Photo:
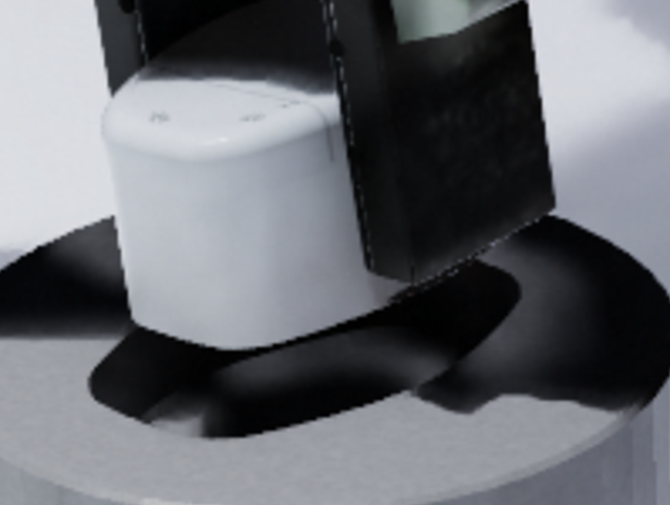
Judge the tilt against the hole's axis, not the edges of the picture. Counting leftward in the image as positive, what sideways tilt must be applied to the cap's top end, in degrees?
-5°
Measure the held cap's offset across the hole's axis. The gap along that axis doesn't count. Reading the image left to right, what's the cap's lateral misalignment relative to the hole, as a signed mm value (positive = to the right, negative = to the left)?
+3.5 mm
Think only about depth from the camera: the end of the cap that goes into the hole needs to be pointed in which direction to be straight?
Away from the camera
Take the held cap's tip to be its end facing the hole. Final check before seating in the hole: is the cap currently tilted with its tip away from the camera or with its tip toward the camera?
It is tilted with its tip 2° toward the camera.
